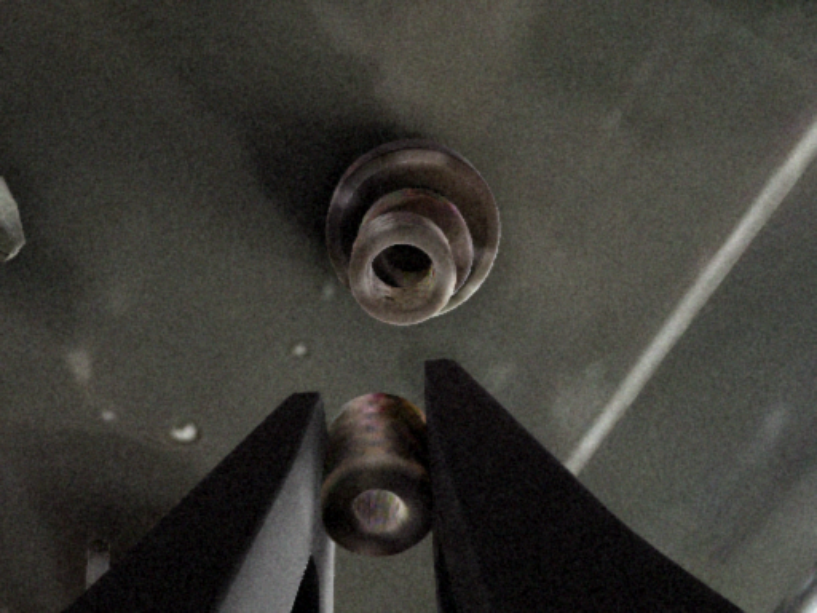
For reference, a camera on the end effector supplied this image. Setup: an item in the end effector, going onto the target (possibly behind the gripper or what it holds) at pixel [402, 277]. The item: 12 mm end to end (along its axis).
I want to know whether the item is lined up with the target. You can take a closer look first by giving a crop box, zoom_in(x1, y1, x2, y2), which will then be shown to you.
zoom_in(170, 213, 570, 613)
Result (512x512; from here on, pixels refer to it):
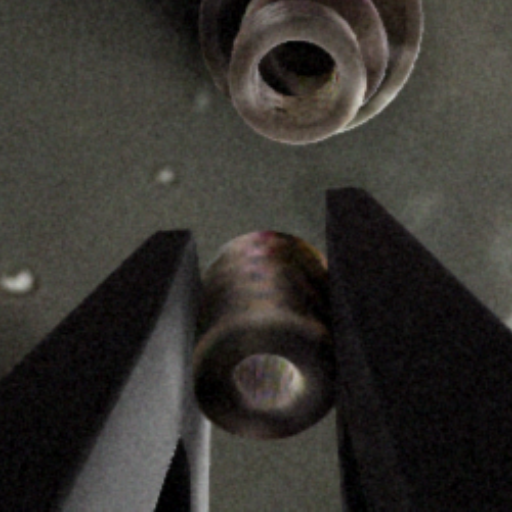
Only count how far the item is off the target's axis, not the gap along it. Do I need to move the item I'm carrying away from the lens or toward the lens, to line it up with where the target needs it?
I need to move it toward the lens.
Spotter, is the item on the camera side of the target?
No
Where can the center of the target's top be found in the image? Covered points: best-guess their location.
[297, 83]
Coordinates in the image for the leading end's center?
[268, 284]
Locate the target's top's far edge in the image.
[299, 146]
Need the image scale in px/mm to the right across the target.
8.7
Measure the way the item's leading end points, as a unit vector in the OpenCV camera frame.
[-0.03, -0.39, 0.92]
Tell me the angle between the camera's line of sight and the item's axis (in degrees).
34°
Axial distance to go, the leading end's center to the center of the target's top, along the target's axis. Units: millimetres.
30.0 mm
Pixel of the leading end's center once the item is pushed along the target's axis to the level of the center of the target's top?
[269, 142]
